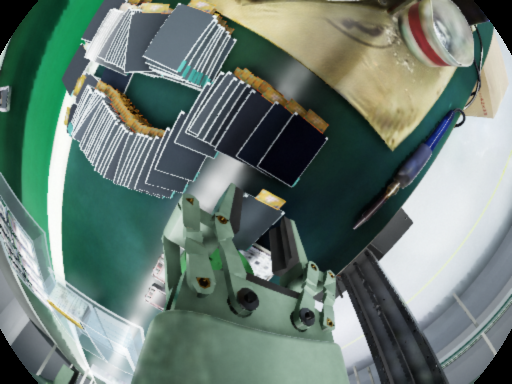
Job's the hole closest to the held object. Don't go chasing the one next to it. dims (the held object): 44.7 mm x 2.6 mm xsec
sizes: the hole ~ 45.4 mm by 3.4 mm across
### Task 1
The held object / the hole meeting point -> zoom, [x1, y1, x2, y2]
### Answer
[200, 150, 340, 290]
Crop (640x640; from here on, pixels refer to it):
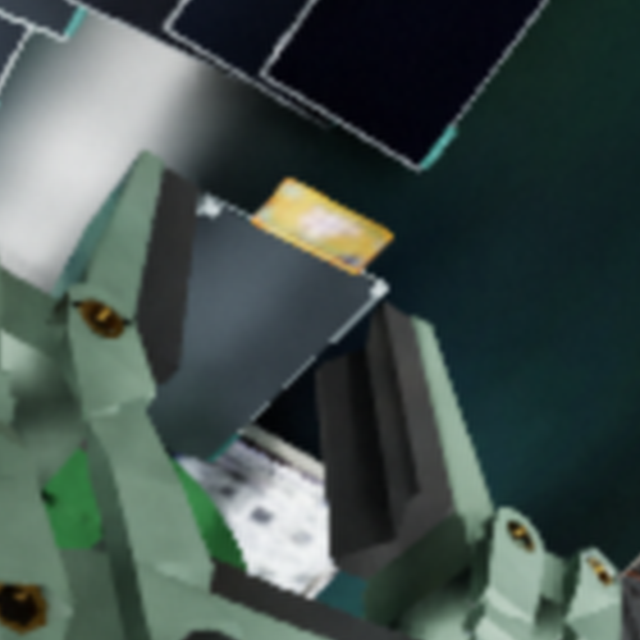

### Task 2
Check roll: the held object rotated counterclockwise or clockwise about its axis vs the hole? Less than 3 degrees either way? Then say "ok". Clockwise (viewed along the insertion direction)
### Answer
counterclockwise

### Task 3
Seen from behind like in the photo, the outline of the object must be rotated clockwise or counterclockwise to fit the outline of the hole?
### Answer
clockwise

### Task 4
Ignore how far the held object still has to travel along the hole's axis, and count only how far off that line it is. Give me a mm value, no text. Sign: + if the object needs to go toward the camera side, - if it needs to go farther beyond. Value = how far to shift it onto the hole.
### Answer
22.0

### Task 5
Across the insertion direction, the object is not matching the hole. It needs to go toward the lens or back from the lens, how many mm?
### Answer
Toward the lens, 22.0 mm.

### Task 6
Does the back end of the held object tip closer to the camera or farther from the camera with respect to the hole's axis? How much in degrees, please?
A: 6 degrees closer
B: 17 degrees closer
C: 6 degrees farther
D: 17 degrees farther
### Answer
A

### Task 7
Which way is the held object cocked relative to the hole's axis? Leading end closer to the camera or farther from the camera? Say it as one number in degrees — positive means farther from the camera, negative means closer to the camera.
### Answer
6

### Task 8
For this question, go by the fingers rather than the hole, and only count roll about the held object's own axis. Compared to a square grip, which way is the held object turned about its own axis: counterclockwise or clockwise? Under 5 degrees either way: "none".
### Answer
counterclockwise
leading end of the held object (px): (128,436)
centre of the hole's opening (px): (104,530)
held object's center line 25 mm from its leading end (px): (193,366)
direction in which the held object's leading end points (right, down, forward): [-0.59, 0.70, 0.40]
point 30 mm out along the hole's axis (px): (188,435)
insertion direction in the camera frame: [-0.58, 0.75, 0.30]
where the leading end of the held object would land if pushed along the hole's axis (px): (113,454)
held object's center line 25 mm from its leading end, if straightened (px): (193,357)
